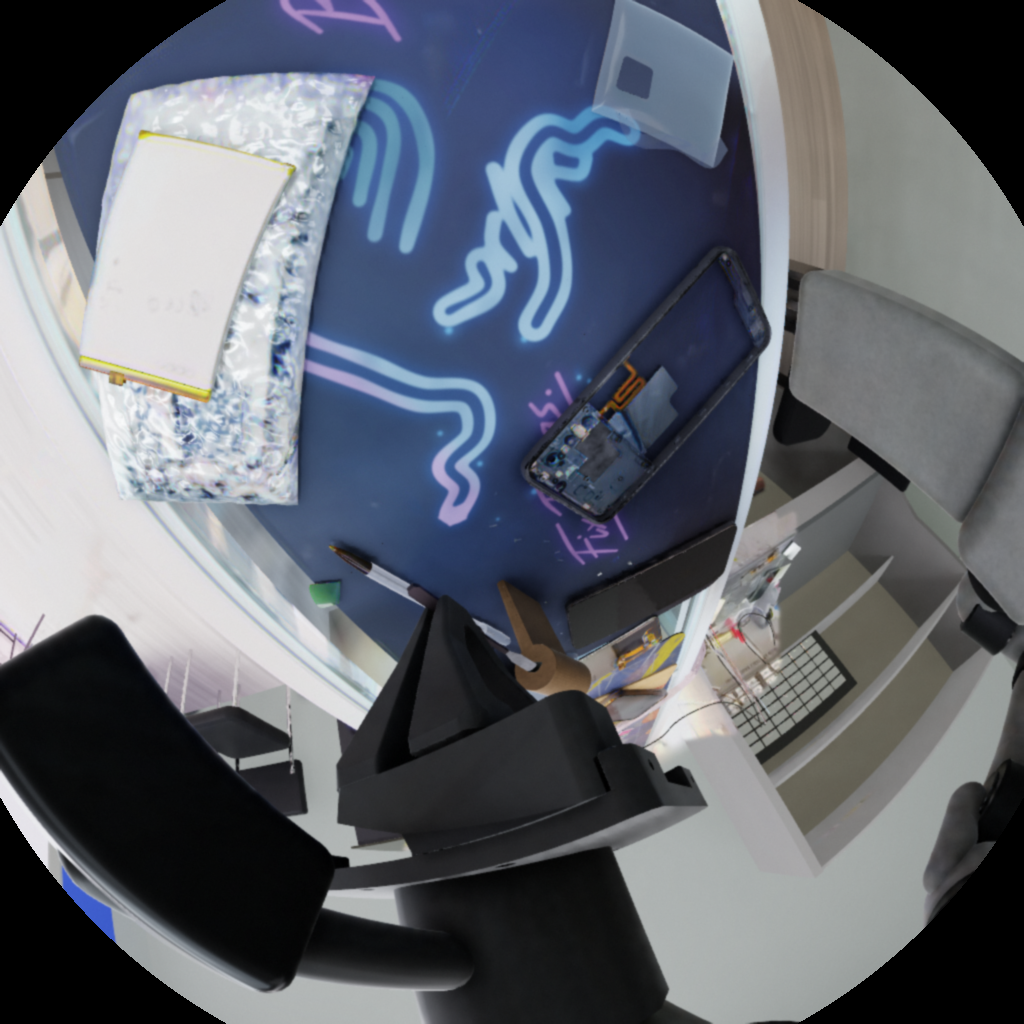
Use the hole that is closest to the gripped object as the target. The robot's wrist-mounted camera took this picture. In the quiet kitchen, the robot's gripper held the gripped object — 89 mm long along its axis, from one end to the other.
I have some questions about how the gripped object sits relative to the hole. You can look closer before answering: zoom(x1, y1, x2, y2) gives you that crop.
zoom(480, 610, 580, 710)
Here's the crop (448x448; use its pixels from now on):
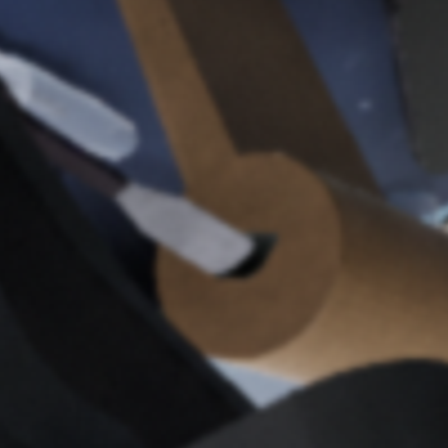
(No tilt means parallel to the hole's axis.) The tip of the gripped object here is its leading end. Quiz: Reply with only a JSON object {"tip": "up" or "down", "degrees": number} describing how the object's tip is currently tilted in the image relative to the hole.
{"tip": "down", "degrees": 6}
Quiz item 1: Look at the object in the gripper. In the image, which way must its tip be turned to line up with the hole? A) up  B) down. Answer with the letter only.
A
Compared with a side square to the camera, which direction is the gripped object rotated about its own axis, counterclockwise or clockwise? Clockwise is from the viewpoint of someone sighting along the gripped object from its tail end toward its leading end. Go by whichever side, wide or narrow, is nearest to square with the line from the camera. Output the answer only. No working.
clockwise
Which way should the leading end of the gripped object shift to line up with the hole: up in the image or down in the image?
up
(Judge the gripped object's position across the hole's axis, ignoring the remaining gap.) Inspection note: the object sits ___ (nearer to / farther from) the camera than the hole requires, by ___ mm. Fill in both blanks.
Nearer to, 5.6 mm
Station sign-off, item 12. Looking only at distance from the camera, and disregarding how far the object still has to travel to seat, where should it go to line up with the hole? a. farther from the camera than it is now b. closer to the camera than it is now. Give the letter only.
a
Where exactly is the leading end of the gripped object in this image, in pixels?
(238, 261)
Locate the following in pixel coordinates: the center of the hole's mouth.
(246, 255)
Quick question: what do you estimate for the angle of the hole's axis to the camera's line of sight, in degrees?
34°
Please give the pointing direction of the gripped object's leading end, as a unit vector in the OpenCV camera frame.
[0.53, 0.59, 0.61]
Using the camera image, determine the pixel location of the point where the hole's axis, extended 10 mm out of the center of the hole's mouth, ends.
(201, 238)
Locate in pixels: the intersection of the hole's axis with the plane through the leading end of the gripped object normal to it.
(204, 239)
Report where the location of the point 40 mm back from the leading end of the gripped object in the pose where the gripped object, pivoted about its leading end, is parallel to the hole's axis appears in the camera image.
(25, 176)
